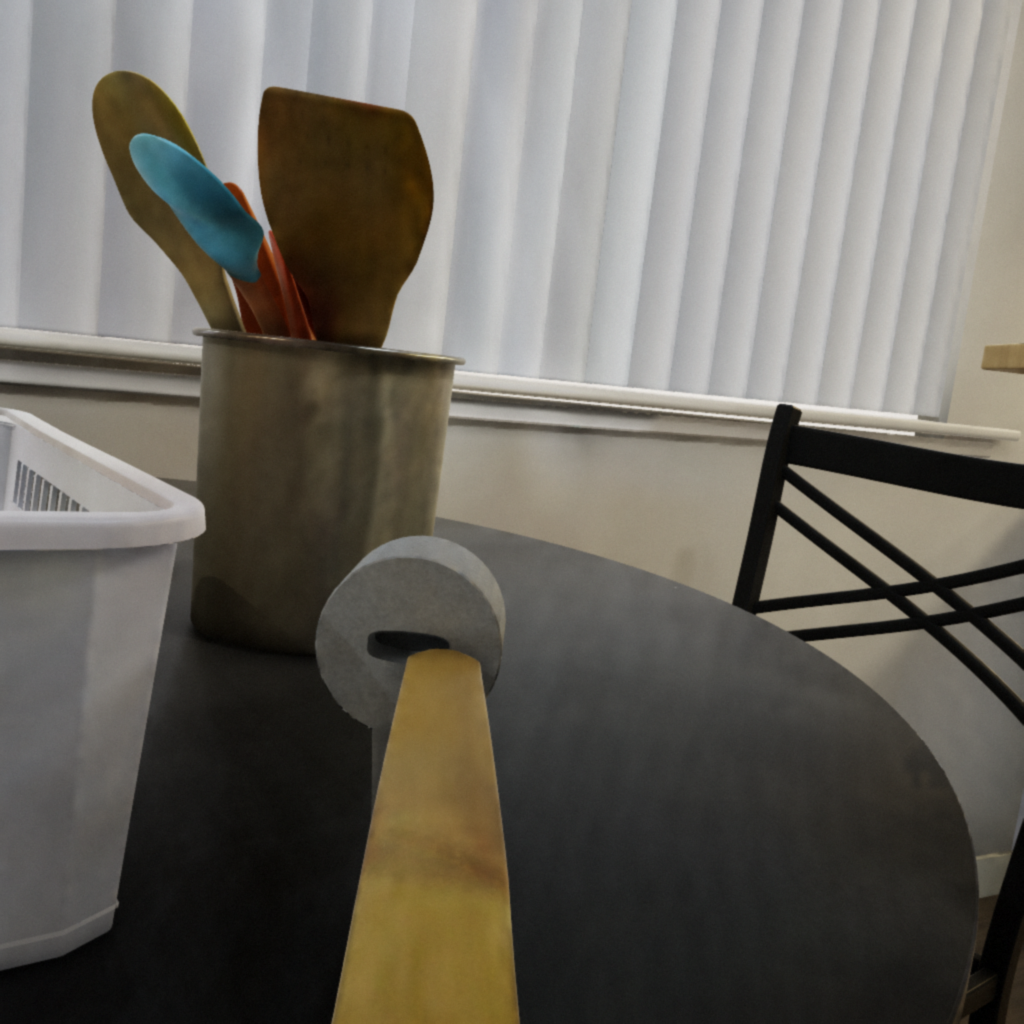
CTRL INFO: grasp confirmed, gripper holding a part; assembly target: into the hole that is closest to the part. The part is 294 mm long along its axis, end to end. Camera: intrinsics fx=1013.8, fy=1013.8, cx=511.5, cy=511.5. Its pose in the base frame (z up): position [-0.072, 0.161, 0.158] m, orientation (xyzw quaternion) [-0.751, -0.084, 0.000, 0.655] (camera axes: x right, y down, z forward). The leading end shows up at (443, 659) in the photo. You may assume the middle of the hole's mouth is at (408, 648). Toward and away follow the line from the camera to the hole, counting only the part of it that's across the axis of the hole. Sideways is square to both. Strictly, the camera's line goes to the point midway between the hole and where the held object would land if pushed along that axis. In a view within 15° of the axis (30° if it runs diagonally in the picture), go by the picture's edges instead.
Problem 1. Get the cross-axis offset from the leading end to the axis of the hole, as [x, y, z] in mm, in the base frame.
[-10.2, -1.1, 1.5]

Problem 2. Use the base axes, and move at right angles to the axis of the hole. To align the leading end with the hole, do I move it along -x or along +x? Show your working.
Move right ≈ -10.3 mm, along [0.96, 0.10, -0.26]
Move to the far side ≈ 1.2 mm, along [-0.26, -0.03, -0.97]
x: -10.3 × 0.96 + 1.2 × -0.26 = -10.2 mm
So: -x

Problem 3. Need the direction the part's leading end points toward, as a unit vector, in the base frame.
[-0.17, 0.98, 0.00]

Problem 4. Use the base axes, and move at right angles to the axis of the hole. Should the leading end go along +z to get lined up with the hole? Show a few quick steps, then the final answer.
Move right ≈ -10.3 mm, along [0.96, 0.10, -0.26]
Move to the far side ≈ 1.2 mm, along [-0.26, -0.03, -0.97]
z: -10.3 × -0.26 + 1.2 × -0.97 = 1.5 mm
So: Yes

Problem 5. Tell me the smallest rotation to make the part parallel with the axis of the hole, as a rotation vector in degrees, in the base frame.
[0, 0, -4]

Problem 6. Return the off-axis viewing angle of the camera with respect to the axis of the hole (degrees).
17°

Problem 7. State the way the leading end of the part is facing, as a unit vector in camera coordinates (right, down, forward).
[-0.05, -0.15, 0.99]

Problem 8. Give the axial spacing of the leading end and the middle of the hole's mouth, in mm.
1.9 mm

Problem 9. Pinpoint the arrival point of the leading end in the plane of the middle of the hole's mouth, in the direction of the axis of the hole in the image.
(444, 657)

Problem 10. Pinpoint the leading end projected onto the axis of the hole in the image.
(407, 650)

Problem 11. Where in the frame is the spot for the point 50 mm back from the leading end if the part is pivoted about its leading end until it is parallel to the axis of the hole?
(423, 721)
